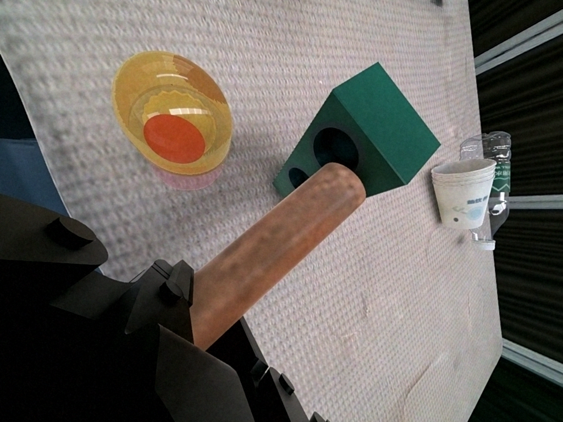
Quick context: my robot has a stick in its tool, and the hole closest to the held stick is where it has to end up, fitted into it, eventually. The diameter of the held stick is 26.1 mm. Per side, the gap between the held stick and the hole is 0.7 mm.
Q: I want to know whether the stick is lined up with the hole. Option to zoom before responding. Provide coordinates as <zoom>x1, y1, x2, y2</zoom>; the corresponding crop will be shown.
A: <zoom>180, 40, 440, 300</zoom>
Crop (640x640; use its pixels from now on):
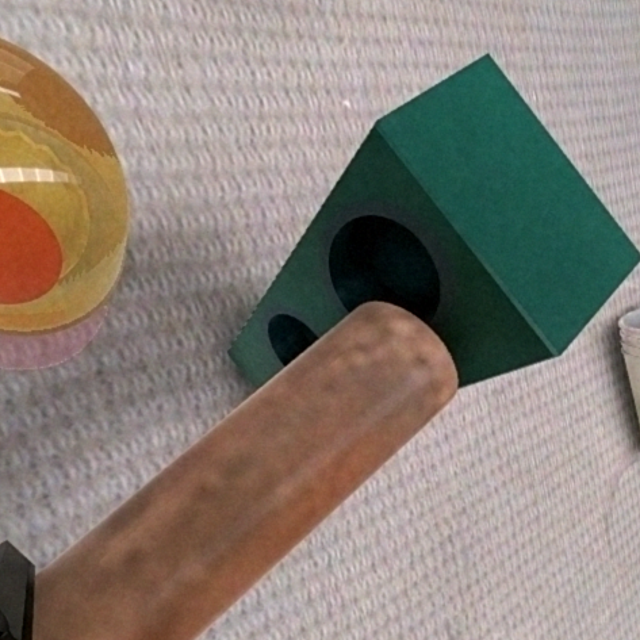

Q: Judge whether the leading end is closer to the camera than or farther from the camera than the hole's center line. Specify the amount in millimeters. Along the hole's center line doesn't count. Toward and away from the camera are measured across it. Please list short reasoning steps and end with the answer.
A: Leading end at (401, 355), hole at (378, 281)
Gap along the axis ≈ 9.5 mm
Pushed straight in, it lands at (428, 329)
Its miss has a component of 4.8 px closer to the camera
Scale that way ≈ 3.65 px/mm
Offset = 4.8 / 3.65 = 1.3 mm
Answer: closer, 1.3 mm

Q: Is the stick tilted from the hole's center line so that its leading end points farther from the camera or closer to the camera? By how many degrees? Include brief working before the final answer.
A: If it were straight, the stick would be seen about 50° from end-on
It's seen about 59° from end-on
Its tail end leans 59 - 50 = 9° farther from the camera, so its leading end points closer to the camera
Answer: closer, 9 degrees

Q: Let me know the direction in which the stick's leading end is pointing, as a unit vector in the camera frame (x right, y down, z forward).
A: [0.75, -0.64, 0.16]

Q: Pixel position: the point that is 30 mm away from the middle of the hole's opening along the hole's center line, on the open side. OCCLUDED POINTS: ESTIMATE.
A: (280, 361)

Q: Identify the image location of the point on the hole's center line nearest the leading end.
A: (350, 304)

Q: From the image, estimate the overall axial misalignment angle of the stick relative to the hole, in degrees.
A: 9 degrees
